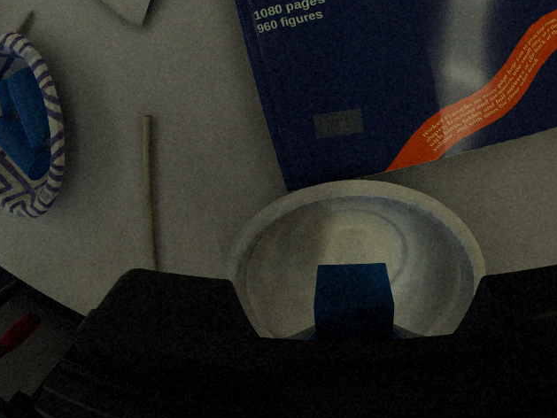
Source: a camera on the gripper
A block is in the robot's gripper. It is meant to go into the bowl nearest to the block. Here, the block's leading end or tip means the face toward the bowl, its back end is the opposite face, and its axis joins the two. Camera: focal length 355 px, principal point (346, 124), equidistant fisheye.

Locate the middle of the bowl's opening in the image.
(355, 304)
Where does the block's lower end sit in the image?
(352, 314)
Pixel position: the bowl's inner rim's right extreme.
(472, 291)
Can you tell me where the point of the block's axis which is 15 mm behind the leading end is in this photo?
(353, 335)
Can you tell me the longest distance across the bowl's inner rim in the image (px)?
237 px
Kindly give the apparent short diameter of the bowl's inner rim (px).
181 px
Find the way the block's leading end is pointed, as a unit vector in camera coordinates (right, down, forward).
[-0.02, -0.19, 0.98]
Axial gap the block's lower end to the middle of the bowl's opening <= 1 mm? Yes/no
no
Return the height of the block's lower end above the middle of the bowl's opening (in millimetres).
31.1 mm
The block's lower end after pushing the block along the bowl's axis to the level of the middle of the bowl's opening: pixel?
(350, 278)
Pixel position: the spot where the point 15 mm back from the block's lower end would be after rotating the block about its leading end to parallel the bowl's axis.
(353, 335)
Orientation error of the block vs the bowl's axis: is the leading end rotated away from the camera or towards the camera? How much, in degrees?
towards, 1°
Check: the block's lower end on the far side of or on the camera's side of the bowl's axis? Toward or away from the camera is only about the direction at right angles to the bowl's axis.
camera's side
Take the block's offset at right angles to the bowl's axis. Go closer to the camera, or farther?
Farther.
